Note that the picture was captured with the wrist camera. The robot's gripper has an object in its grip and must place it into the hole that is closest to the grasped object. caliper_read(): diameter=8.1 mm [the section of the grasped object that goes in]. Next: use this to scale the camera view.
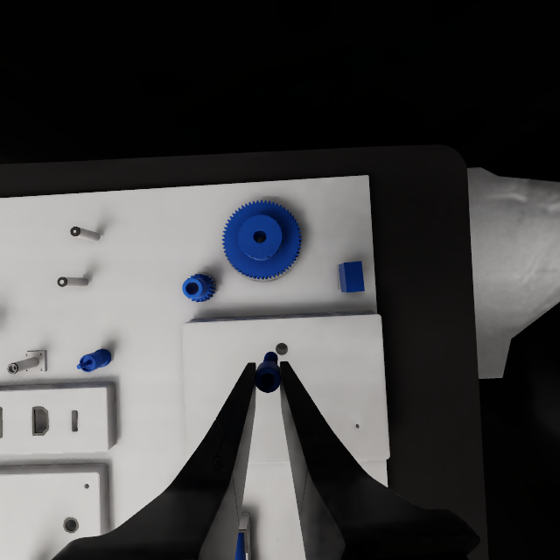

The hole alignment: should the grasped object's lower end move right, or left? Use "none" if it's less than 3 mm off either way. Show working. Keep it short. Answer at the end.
Leading end at (271, 357), hole at (281, 348)
Gap along the axis ≈ 33.1 mm
Pushed straight in, it lands at (274, 343)
Its miss has a component of 7.6 px left
Scale that way ≈ 1.34 px/mm
Offset = 7.6 / 1.34 = 5.7 mm
So: right
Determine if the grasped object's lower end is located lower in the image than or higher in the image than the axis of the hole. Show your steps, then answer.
Leading end at (271, 357), hole at (281, 348)
Gap along the axis ≈ 33.1 mm
Pushed straight in, it lands at (274, 343)
Its miss has a component of 5.0 px toward the top of the picture
Scale that way ≈ 1.35 px/mm
Offset = 5.0 / 1.35 = 3.7 mm
So: higher
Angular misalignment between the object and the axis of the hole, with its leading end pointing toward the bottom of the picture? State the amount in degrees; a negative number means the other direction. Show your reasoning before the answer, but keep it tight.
Leading end at (271, 357)
20 mm back along its center line: (268, 372)
If it were straight, that would be at (268, 370)
The difference has a component of 2.5 px toward the bottom of the picture
At about 1.97 px/mm, that's 2.5 / 1.97 = 1.3 mm
Its tail end leans asin(1.3 / 20) = 4° that way, so its leading end points toward the top of the picture
So: -4
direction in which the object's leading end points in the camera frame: [0.02, -0.03, 1.00]
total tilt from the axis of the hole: 4°
